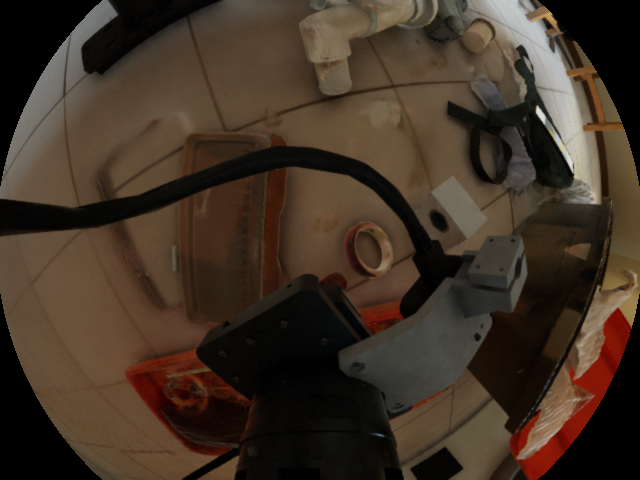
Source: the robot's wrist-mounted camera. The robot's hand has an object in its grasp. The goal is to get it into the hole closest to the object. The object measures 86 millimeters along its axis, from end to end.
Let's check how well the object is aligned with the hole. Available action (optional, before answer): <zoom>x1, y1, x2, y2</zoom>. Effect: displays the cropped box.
<zoom>310, 180, 470, 340</zoom>
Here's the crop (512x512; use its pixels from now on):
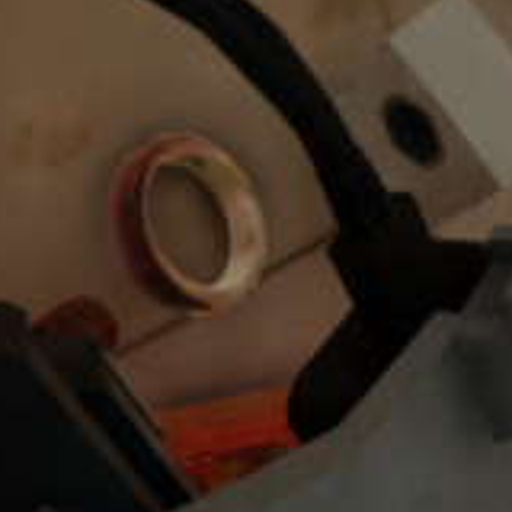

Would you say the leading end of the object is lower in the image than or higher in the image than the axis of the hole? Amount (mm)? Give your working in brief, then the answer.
Leading end at (111, 311), hole at (411, 132)
Gap along the axis ≈ 100.9 mm
Pushed straight in, it lands at (391, 104)
Its miss has a component of 34.2 px toward the top of the picture
Scale that way ≈ 3.44 px/mm
Offset = 34.2 / 3.44 = 9.9 mm
So: Higher, 9.9 mm

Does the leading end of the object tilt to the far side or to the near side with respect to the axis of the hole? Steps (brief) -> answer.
If it were straight, the object would be seen about 84° from end-on
It's seen about 93° from end-on
Its back end leans 93 - 84 = 9° to the far side, so its leading end points to the near side
So: Near side

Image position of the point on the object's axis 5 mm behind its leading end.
(95, 322)

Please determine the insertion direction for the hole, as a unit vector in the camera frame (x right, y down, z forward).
[0.83, -0.55, 0.11]

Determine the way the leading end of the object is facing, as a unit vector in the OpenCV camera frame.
[0.81, -0.59, -0.04]

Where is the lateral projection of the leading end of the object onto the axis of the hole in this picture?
(133, 343)
